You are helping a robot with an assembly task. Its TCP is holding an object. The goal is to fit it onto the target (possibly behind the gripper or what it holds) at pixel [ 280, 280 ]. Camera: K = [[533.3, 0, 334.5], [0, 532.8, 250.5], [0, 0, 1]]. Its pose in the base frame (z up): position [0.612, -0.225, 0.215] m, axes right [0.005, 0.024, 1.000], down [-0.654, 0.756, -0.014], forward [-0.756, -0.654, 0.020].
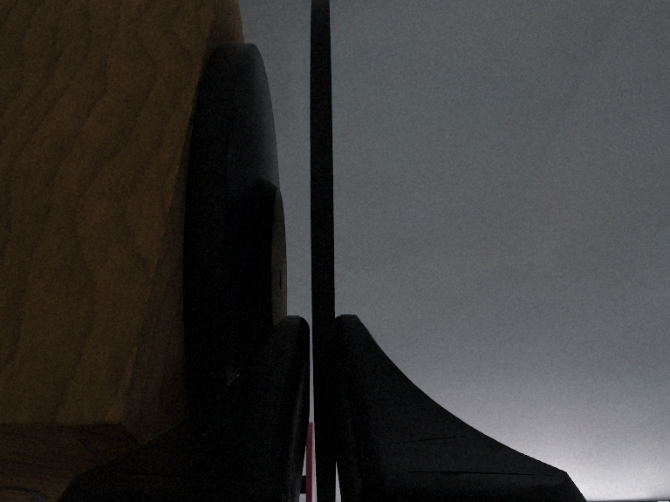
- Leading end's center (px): [318, 254]
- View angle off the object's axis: 89 deg
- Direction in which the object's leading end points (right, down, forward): [-1.00, 0.01, -0.02]
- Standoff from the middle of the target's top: 13 mm
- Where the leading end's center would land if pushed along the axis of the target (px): [276, 254]

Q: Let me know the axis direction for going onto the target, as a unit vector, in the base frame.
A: [0.00, 0.00, -1.00]

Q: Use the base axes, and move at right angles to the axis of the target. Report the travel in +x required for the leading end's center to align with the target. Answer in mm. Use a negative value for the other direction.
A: -16

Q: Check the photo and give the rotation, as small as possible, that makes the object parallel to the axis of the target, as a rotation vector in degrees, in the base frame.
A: [0, 0, 0]

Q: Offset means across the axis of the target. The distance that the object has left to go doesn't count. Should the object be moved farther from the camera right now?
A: Yes

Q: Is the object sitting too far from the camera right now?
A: No

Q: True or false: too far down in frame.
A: False
